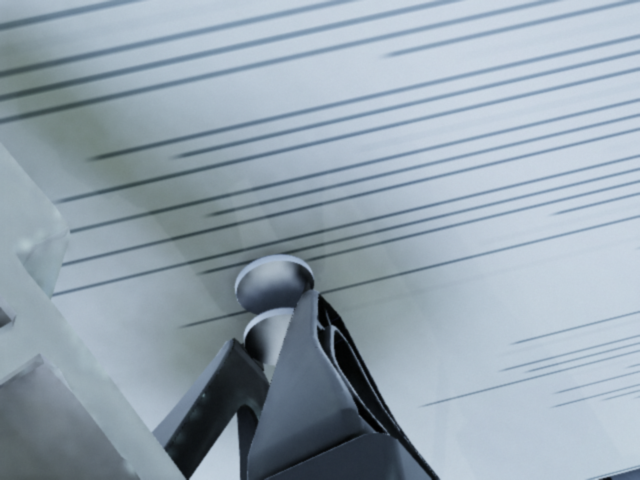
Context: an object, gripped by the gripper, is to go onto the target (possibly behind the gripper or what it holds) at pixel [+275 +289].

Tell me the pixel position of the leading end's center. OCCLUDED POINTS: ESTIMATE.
[282, 331]
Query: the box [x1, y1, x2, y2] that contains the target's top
[236, 260, 314, 316]
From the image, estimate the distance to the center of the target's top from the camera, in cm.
17.9 cm
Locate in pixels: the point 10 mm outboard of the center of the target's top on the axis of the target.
[282, 319]
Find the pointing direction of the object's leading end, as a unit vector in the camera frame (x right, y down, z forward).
[-0.13, -0.66, 0.74]
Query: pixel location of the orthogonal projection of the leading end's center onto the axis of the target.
[278, 300]
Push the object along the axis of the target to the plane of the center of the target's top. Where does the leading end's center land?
[279, 320]
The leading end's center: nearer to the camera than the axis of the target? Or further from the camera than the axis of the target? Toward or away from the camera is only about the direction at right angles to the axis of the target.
further
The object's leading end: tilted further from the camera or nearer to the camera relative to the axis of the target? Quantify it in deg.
2 degrees further
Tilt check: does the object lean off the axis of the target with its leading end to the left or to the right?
right
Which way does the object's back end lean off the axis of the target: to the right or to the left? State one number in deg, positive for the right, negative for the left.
-4
